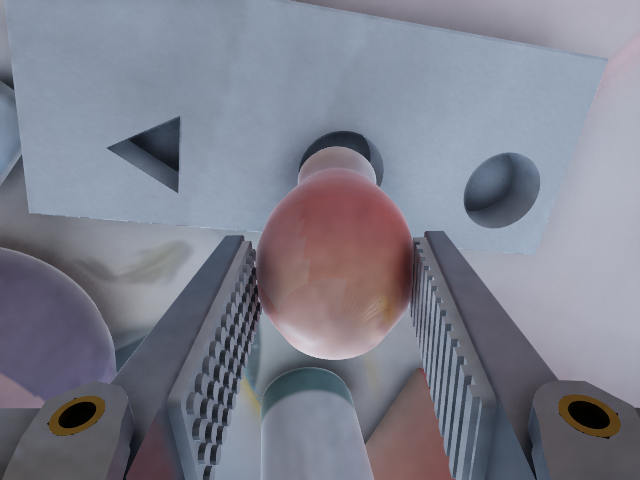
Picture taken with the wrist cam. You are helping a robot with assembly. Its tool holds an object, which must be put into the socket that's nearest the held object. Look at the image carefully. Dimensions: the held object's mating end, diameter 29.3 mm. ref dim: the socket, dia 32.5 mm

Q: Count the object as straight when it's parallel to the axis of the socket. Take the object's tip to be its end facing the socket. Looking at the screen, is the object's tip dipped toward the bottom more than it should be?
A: No
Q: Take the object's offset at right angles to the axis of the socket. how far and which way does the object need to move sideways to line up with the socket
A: 3.1 mm right
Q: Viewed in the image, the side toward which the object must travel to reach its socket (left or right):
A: Right
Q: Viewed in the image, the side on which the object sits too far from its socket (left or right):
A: Left
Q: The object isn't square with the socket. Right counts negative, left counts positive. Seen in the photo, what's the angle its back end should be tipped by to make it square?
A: -10°
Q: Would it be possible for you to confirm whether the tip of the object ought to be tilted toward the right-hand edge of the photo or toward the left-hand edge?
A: It ought to be tilted toward the left-hand edge.
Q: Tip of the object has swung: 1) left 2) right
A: 2
